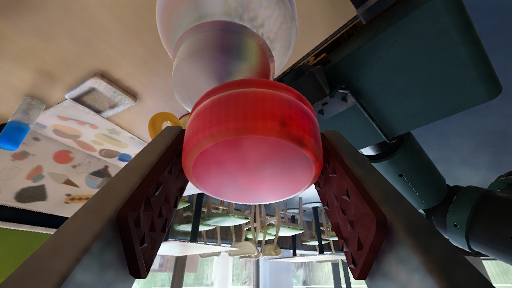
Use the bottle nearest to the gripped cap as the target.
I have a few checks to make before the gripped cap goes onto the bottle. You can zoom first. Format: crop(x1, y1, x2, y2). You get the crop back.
crop(130, 0, 400, 270)
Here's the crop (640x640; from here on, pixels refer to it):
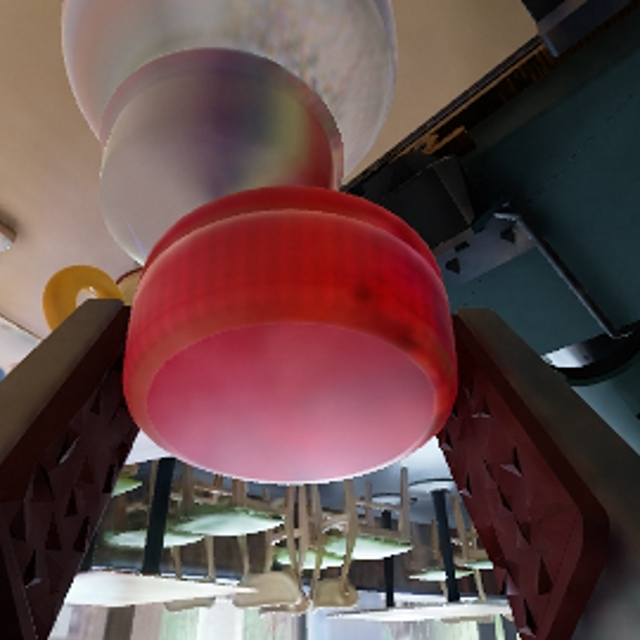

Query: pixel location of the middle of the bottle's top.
[219, 223]

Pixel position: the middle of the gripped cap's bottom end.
[291, 312]

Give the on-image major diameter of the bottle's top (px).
239 px

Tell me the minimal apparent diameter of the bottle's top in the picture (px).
165 px

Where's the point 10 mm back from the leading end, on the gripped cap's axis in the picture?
[291, 369]

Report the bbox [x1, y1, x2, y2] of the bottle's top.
[97, 122, 336, 292]

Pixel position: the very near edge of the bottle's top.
[216, 123]

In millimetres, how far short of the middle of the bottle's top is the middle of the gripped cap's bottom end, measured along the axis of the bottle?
16 mm

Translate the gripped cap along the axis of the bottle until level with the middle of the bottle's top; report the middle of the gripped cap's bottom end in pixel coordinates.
[292, 223]

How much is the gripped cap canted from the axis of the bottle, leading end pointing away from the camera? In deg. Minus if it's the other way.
10
